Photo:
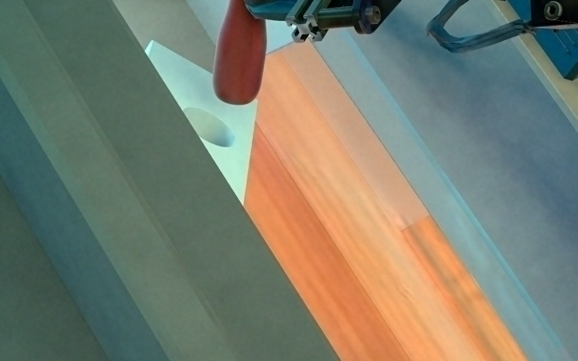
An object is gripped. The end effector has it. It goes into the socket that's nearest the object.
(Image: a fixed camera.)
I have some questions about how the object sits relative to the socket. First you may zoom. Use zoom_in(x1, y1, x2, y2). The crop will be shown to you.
zoom_in(100, 0, 330, 230)
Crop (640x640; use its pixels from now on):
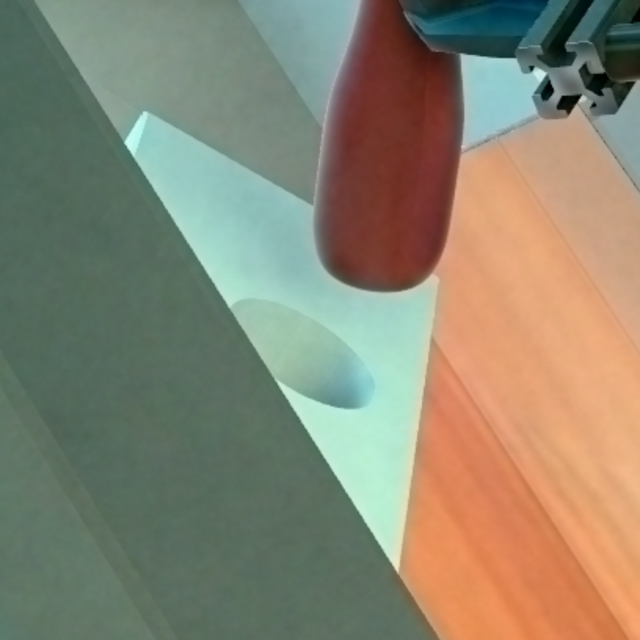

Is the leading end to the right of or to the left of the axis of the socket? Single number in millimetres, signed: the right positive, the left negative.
1.9

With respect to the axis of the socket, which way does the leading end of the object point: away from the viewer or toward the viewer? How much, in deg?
Away, 8 degrees

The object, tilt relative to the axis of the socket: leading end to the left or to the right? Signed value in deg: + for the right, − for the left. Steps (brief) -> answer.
Leading end at (374, 267)
30 mm back along its center line: (401, 74)
If it were straight, that would be at (486, 97)
The difference has a component of 83.7 px to the left
At about 7.42 px/mm, that's 83.7 / 7.42 = 11.3 mm
Its back end leans asin(11.3 / 30) = 22° that way, so its leading end points to the right
=> 22

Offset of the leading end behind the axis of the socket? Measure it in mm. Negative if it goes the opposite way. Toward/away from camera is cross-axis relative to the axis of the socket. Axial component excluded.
8.4

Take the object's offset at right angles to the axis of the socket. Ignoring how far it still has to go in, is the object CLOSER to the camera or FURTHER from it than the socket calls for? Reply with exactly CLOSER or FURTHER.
FURTHER
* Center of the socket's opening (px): (302, 353)
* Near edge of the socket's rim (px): (282, 383)
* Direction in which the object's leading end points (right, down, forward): [-0.14, 0.84, 0.53]
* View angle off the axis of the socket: 65 degrees
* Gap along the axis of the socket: 13.1 mm
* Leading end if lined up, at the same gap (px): (350, 280)
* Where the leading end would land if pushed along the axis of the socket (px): (327, 340)
